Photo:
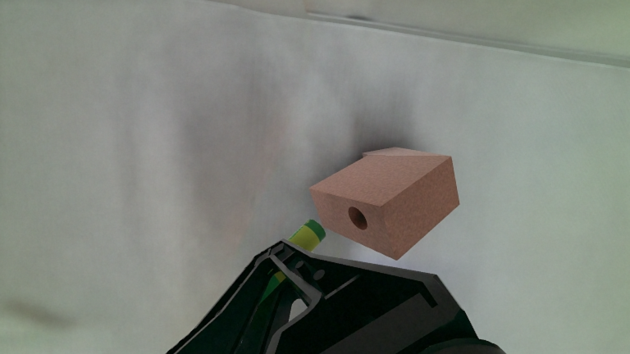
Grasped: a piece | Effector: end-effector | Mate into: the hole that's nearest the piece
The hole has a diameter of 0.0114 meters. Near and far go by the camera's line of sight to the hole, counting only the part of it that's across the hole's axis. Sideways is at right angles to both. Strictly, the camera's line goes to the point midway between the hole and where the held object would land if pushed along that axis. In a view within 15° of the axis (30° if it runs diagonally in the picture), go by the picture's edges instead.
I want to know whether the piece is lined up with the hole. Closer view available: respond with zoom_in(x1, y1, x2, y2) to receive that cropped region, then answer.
zoom_in(280, 170, 380, 270)
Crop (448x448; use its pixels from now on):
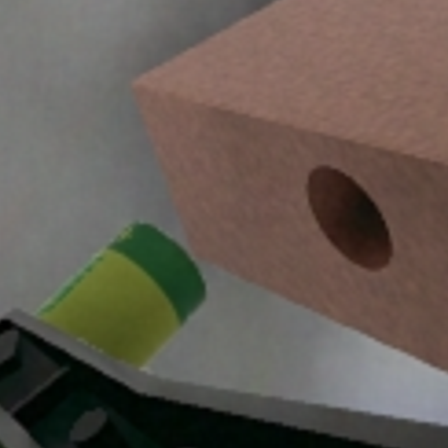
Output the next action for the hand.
Tilt the piece's back end 11.0° toward the top of the picture, pivoting on its leading end. Shift the piece 6 mm toward the bottom of the picture and 5 mm toward the viewer. Then guide it straight in.
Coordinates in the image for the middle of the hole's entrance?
(347, 218)
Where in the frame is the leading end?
(176, 253)
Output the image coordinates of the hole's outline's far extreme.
(323, 233)
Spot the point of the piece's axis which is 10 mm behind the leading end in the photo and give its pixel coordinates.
(103, 326)
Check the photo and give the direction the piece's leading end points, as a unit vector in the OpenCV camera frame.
[0.67, -0.57, 0.48]
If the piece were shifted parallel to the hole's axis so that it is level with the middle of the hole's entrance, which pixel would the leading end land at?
(291, 177)
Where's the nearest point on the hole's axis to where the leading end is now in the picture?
(229, 301)
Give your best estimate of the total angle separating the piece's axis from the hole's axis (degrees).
11.0
